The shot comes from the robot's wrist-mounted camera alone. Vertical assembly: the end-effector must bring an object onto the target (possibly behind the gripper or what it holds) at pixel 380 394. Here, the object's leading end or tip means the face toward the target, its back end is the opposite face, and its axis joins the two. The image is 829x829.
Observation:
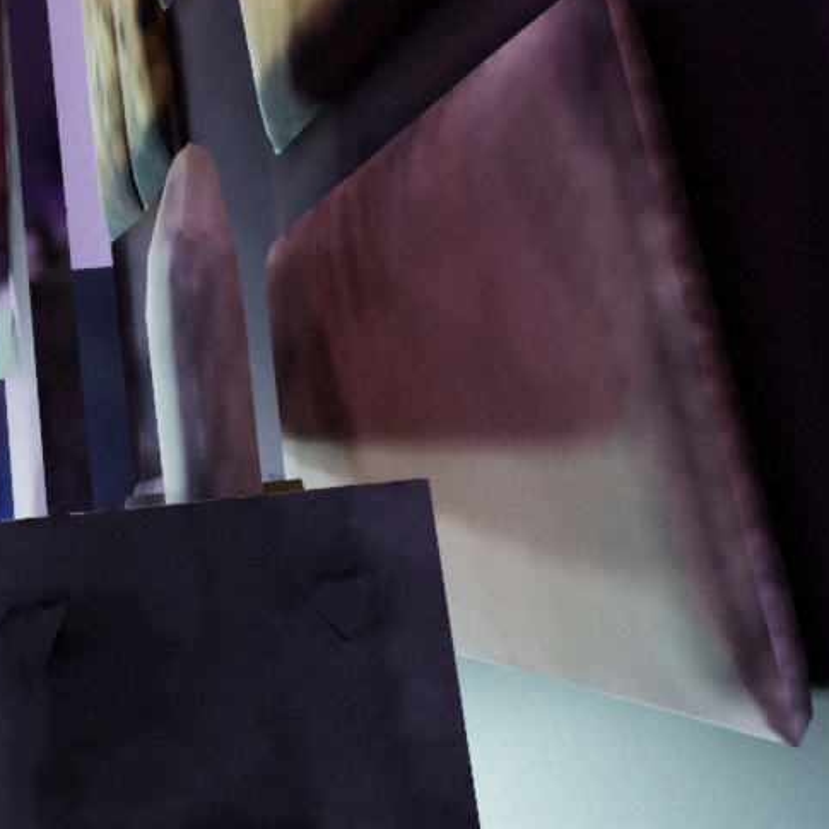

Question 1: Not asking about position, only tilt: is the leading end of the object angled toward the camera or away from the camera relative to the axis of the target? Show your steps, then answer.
Leading end at (246, 405)
10 mm back along its center line: (196, 411)
If it were straight, that would be at (197, 411)
The difference has a component of 2.9 px away from the camera
At about 1.16 px/mm, that's 2.9 / 1.16 = 2.5 mm
Its back end leans asin(2.5 / 10) = 14° that way, so its leading end points toward the camera
Final answer: Toward

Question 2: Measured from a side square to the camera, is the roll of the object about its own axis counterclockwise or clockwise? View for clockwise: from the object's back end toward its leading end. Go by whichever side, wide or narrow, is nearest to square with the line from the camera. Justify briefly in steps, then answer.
Across its leading end, its midline runs from (222, 175) to (269, 627)
Square to the camera, that would run from (222, 179) to (273, 655)
So it's rolled about 18° clockwise
Final answer: Clockwise

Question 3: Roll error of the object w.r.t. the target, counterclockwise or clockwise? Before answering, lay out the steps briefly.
Across its leading end, its midline runs from (222, 175) to (269, 627)
Matched to the target, that would run from (222, 182) to (273, 657)
So it's rolled about 21° clockwise
Final answer: Clockwise

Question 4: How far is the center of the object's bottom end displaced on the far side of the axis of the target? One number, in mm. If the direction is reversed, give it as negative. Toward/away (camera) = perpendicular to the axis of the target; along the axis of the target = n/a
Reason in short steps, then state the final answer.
Leading end at (246, 405), target at (380, 394)
Gap along the axis ≈ 25.1 mm
Pushed straight on, it lands at (364, 392)
Its miss has a component of 15.7 px away from the camera
Scale that way ≈ 1.92 px/mm
Offset = 15.7 / 1.92 = 8.2 mm
Final answer: 8.2

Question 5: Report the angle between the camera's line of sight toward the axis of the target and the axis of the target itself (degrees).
67 degrees

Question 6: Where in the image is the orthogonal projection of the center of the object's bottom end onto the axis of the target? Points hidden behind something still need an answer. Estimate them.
(258, 407)
